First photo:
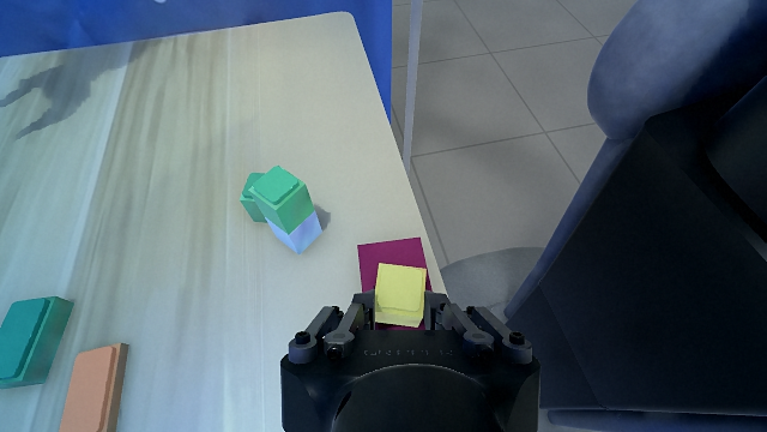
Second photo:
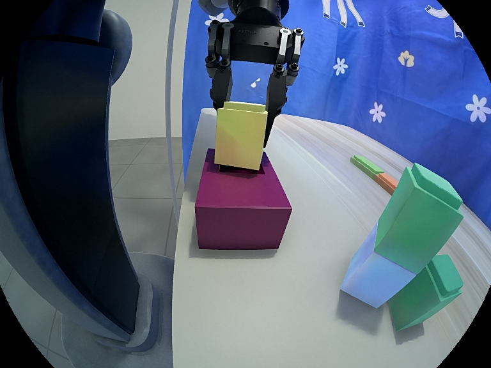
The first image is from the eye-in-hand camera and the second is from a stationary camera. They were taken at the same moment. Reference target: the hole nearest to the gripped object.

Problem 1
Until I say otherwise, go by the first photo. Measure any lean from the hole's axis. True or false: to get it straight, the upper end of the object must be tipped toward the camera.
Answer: False
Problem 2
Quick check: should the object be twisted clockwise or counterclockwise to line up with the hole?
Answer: counterclockwise
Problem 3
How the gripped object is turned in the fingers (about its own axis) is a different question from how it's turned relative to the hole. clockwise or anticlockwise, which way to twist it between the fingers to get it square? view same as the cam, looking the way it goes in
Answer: anticlockwise
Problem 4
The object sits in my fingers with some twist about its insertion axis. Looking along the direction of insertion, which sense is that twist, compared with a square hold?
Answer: Clockwise
